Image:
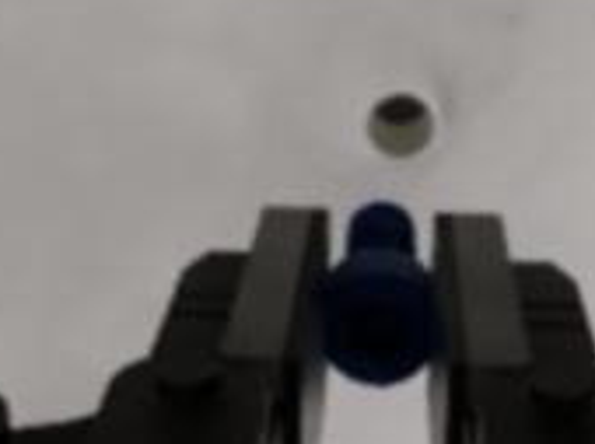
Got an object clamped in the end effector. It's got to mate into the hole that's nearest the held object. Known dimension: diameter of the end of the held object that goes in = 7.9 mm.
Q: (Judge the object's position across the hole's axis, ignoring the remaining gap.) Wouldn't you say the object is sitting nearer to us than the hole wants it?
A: No

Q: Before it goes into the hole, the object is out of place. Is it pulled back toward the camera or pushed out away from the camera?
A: Pushed out

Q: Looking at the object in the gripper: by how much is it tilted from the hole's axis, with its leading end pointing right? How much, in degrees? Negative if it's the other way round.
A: 0

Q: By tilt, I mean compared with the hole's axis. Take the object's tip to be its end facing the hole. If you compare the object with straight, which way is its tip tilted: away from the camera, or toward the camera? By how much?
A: Away from the camera, 2 degrees

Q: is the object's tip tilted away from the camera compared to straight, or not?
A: yes
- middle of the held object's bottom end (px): [381, 231]
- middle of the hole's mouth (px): [400, 126]
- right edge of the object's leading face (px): [415, 230]
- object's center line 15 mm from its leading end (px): [380, 281]
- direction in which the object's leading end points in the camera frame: [0.00, -0.29, 0.96]
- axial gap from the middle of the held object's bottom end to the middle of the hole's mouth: 32.0 mm
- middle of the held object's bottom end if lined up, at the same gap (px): [404, 216]
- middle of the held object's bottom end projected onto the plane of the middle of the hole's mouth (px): [380, 139]
